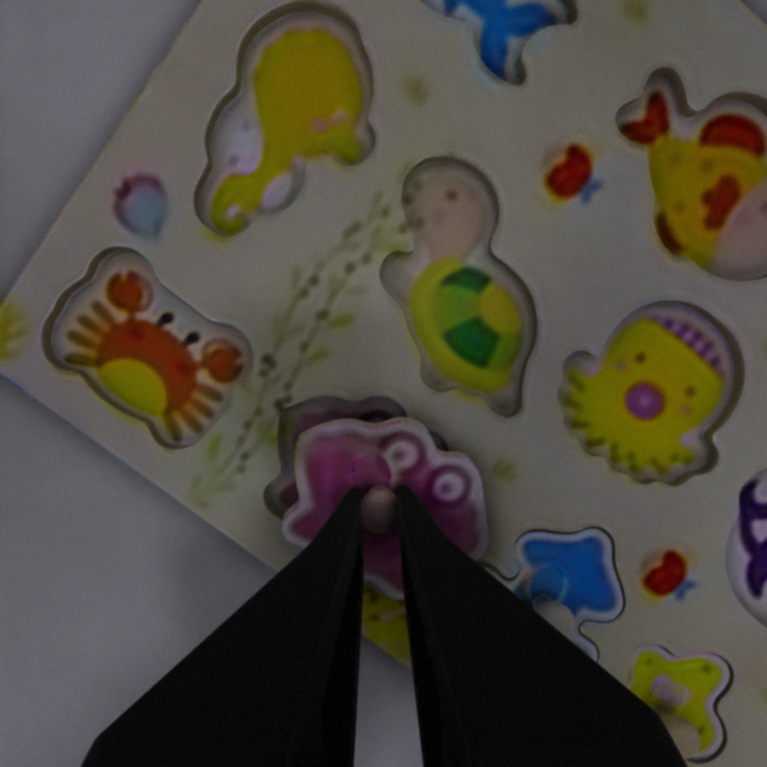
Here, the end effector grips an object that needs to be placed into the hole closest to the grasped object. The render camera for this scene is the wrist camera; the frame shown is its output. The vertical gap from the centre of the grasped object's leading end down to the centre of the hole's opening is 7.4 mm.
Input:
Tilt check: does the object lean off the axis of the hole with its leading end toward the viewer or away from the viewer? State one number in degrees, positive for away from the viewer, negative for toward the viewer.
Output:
-5

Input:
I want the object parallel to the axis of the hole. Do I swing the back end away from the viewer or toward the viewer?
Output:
toward

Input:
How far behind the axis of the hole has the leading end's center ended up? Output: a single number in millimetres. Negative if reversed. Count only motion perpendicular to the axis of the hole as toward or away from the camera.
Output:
4.3

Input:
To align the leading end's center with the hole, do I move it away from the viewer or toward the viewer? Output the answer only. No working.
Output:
toward

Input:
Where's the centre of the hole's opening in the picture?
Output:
x=364, y=479

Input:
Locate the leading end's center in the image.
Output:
x=386, y=501

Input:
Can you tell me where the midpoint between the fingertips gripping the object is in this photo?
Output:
x=380, y=504

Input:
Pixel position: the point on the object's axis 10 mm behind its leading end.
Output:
x=388, y=519

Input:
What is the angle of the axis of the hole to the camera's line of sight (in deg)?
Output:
20 deg

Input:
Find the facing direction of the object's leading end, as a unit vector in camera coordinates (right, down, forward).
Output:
[-0.04, -0.19, 0.98]

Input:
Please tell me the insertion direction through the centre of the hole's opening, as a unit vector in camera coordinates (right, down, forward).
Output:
[-0.02, -0.10, 0.99]

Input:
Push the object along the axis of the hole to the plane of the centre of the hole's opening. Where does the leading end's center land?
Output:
x=385, y=492

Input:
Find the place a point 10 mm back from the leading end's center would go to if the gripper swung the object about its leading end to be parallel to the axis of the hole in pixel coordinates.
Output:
x=387, y=515
